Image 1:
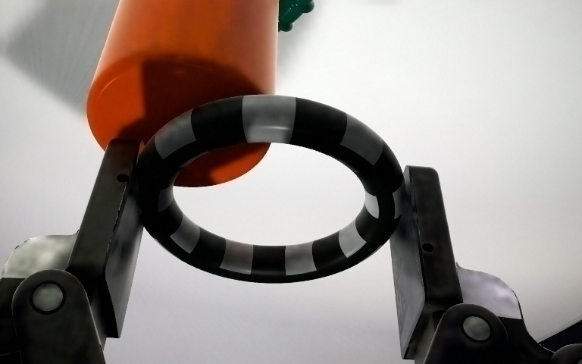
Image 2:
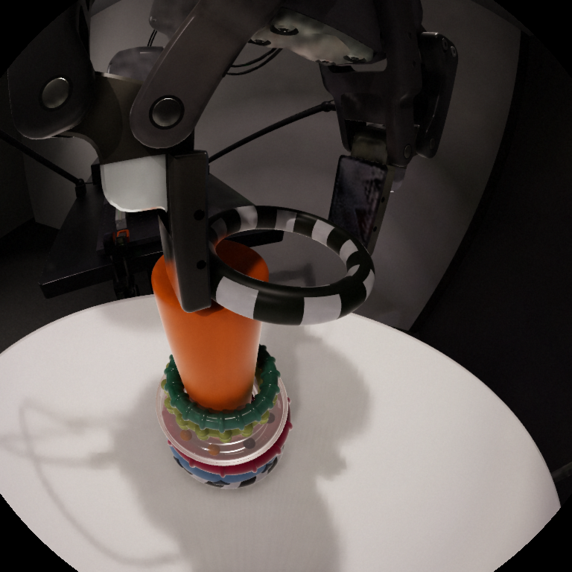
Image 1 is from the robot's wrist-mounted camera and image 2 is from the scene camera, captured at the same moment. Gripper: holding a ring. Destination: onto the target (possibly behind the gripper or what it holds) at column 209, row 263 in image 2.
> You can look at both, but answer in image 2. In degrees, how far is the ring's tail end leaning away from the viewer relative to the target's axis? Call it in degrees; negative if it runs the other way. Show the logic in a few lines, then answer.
Leading end at [280, 262]
10 mm back along its center line: [285, 235]
If it were straight, that would be at [285, 235]
The difference has a component of 0.1 px toward the viewer
At about 1.51 px/mm, that's 0.1 / 1.51 = 0.1 mm
Its tail end leans asin(0.1 / 10) = 1° that way, so its leading end points away from the viewer
Final answer: -1
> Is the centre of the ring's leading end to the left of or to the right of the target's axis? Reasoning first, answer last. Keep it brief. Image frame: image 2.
Leading end at [280, 262], target at [209, 263]
Gap along the axis ≈ 2.4 mm
Pushed straight on, it lands at [279, 268]
Its miss has a component of 70.8 px to the right
Scale that way ≈ 3.03 px/mm
Offset = 70.8 / 3.03 = 23.4 mm
Final answer: right
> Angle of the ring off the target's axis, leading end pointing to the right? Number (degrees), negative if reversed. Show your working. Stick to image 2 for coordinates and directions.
Leading end at [280, 262]
10 mm back along its center line: [285, 235]
If it were straight, that would be at [285, 235]
The difference has a component of 0.4 px to the right
At about 3.23 px/mm, that's 0.4 / 3.23 = 0.1 mm
Its tail end leans asin(0.1 / 10) = 1° that way, so its leading end points to the left
Final answer: -1
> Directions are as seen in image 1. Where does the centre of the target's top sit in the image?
[179, 133]
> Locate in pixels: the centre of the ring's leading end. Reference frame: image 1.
[269, 184]
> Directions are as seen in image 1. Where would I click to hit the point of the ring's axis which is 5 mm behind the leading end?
[269, 201]
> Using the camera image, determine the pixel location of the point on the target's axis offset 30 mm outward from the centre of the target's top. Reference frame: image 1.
[158, 249]
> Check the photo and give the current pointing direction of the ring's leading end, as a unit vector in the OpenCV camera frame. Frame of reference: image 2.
[-0.17, 0.77, 0.61]
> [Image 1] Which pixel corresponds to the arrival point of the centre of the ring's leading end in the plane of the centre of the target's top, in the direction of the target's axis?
[270, 176]
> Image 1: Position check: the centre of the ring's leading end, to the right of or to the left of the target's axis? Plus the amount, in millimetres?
21.0 mm right
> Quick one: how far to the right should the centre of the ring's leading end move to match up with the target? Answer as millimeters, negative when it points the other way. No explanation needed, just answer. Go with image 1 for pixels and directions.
-21.0
